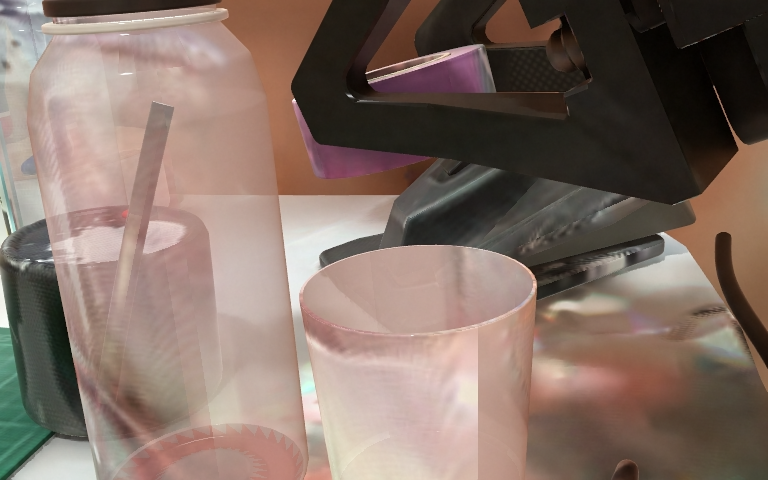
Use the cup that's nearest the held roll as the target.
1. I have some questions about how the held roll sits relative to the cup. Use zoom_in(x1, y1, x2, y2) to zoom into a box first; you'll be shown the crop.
zoom_in(190, 0, 610, 420)
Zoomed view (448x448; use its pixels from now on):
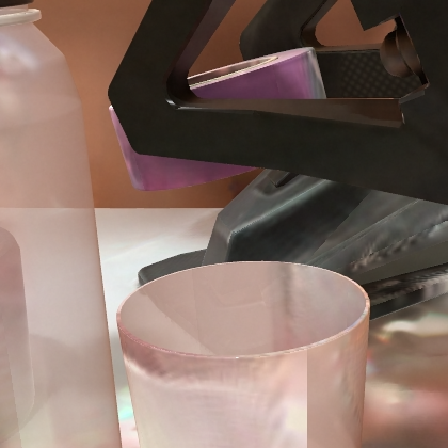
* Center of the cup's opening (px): (242, 303)
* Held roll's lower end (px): (232, 157)
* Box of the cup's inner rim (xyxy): [120, 262, 365, 356]
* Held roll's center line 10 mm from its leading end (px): (219, 110)
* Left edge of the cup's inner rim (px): (120, 310)
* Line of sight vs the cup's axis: 68°
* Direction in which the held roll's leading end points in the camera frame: [0.28, 0.93, 0.25]
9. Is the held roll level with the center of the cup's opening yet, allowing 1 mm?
No
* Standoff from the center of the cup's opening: 33 mm
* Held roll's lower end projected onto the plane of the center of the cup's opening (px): (241, 305)
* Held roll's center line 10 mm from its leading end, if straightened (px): (229, 109)
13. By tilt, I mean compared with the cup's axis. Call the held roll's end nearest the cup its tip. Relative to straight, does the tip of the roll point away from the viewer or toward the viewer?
toward
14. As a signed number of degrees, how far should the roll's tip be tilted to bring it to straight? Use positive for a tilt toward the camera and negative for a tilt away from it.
-4°
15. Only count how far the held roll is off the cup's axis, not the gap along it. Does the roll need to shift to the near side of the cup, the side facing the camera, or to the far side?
far
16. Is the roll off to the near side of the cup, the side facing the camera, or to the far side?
near
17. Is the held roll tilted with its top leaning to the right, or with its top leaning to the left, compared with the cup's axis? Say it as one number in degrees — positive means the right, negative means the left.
-12
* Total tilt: 13°
